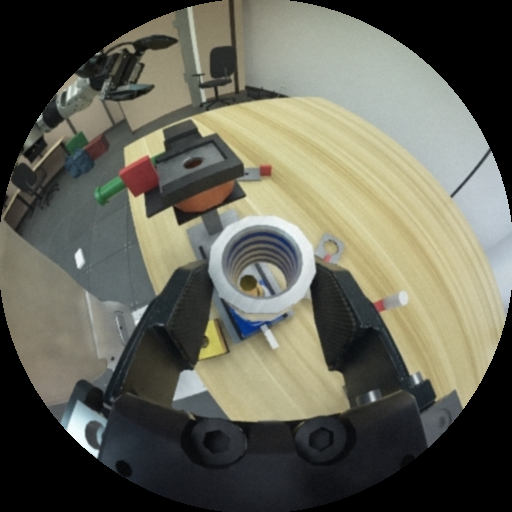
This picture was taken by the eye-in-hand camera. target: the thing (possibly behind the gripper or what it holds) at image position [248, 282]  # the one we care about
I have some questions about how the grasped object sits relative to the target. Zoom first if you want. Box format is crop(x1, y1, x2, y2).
crop(190, 230, 290, 330)
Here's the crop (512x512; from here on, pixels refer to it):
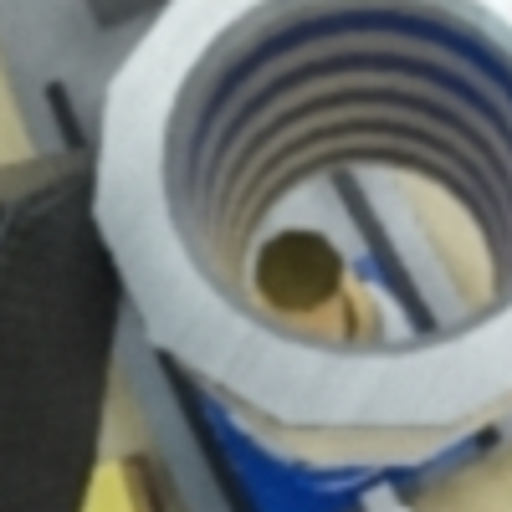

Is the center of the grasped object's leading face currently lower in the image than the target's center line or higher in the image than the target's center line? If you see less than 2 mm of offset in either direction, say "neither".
lower

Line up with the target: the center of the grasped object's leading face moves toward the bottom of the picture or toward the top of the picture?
up

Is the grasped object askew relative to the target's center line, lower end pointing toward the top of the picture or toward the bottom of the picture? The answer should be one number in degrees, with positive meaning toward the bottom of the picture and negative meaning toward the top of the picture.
1

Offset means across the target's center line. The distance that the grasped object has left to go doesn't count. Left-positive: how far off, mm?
-9 mm

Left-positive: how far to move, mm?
9 mm

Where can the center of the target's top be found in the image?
[298, 270]

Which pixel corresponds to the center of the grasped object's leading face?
[368, 285]

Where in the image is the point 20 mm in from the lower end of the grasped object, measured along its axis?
[368, 237]

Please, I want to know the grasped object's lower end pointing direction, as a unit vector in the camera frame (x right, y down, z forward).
[0.03, 0.41, 0.91]

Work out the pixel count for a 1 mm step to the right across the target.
7.6

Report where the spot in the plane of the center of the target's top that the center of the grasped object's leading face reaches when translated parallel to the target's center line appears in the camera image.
[367, 290]
